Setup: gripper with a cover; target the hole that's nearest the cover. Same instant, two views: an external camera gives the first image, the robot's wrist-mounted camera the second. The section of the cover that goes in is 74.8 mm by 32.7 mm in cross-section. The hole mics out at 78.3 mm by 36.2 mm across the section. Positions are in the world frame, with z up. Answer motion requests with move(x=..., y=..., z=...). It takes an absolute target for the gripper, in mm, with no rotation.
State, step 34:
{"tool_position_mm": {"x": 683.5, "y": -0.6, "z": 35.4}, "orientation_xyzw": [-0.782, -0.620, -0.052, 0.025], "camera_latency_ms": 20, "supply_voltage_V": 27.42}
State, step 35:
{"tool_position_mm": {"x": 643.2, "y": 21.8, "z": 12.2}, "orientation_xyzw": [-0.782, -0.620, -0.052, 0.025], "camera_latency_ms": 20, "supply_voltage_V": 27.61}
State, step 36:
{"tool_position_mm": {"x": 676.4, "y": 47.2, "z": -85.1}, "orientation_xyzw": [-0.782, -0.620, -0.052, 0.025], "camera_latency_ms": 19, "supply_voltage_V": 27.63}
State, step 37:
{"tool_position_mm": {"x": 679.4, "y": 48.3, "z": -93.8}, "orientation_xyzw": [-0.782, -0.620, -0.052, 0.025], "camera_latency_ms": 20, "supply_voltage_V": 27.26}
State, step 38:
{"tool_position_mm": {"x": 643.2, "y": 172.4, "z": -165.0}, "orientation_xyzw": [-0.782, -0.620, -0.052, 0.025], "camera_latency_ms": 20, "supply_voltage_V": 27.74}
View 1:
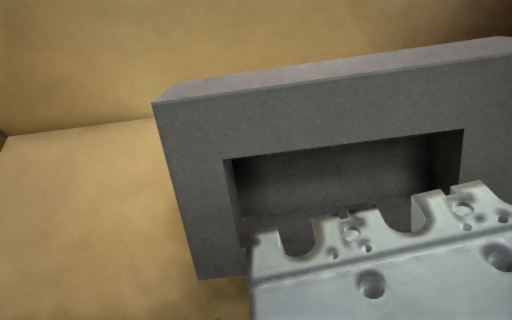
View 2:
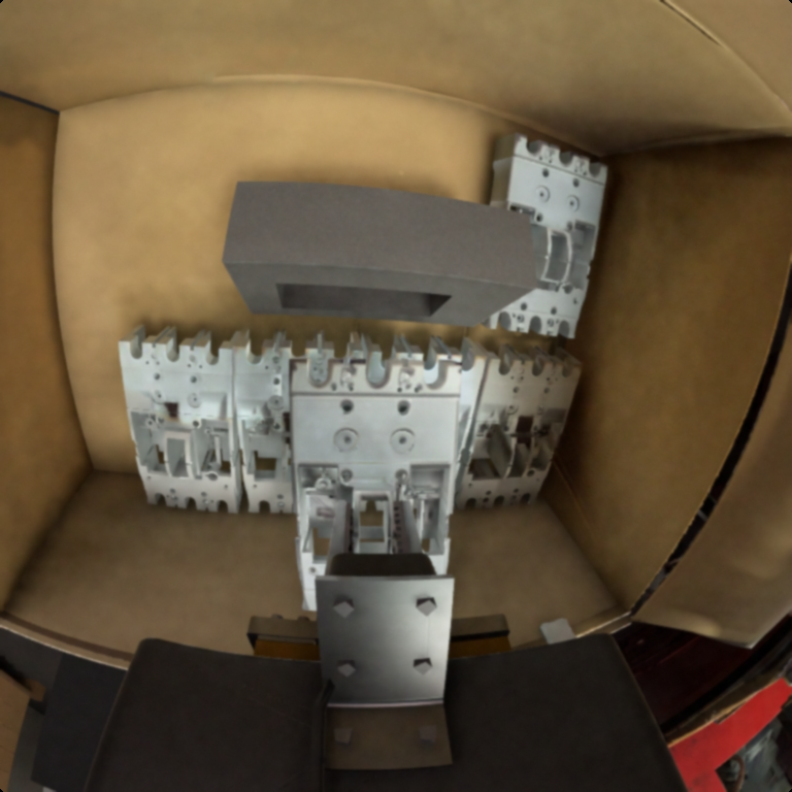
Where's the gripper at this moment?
{"x": 643.2, "y": 172.4, "z": -165.0}
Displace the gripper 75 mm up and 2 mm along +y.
move(x=643.2, y=174.4, z=-90.0)
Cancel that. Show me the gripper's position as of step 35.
{"x": 643.2, "y": 21.8, "z": 12.2}
